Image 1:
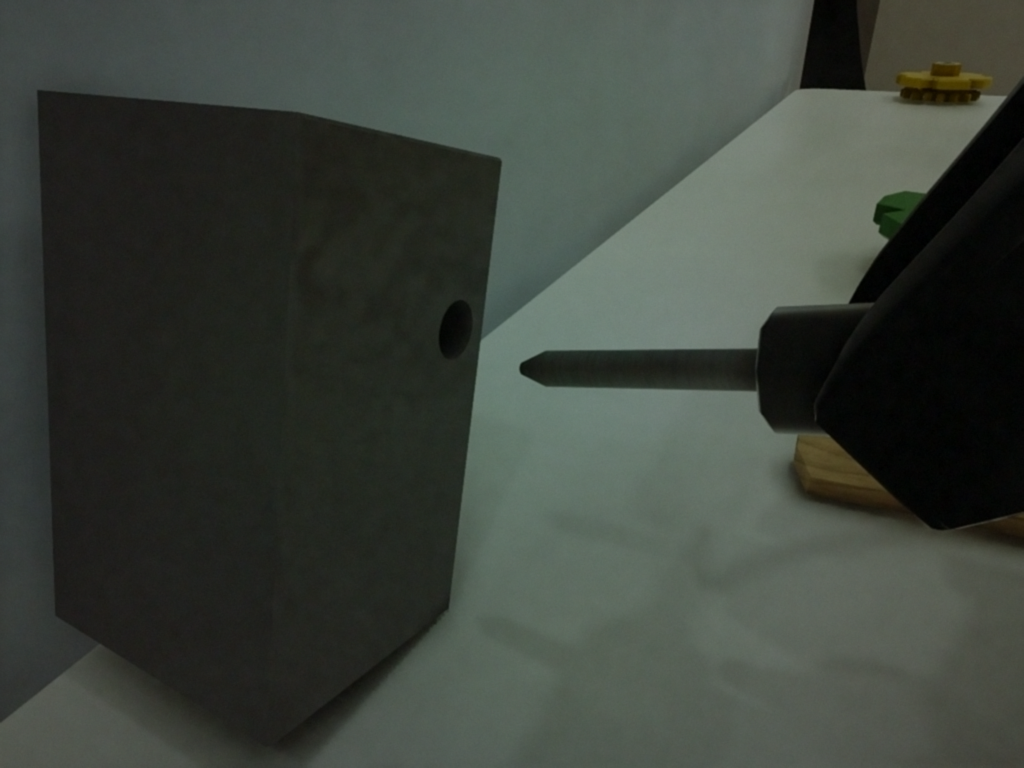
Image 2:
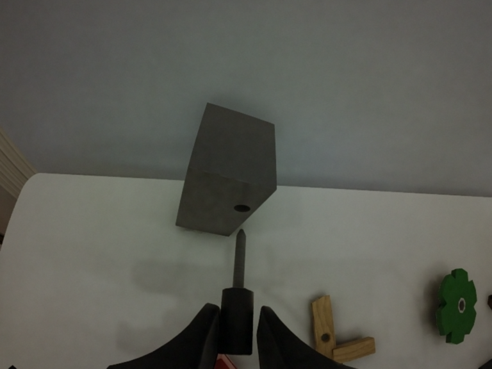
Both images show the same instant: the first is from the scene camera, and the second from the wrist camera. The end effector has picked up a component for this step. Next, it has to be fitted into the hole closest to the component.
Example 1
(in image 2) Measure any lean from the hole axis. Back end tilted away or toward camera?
toward
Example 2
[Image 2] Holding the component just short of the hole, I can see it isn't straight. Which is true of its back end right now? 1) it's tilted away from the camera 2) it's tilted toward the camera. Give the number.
2
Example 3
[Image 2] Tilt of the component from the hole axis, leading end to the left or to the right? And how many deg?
0 degrees
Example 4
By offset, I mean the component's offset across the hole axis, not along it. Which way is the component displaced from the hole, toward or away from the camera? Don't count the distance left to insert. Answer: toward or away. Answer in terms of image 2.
away
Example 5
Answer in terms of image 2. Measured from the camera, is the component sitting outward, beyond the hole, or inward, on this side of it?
Outward
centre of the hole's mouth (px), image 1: (456, 330)
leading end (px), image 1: (521, 368)
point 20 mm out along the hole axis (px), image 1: (561, 354)
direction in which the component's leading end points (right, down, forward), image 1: [-0.84, -0.02, 0.54]
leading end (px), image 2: (241, 229)
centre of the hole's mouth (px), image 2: (242, 208)
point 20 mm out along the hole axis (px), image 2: (239, 238)
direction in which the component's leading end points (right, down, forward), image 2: [0.04, -0.69, 0.72]
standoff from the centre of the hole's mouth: 12.2 mm
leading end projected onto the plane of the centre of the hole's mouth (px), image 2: (242, 211)
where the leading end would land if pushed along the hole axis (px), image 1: (460, 353)
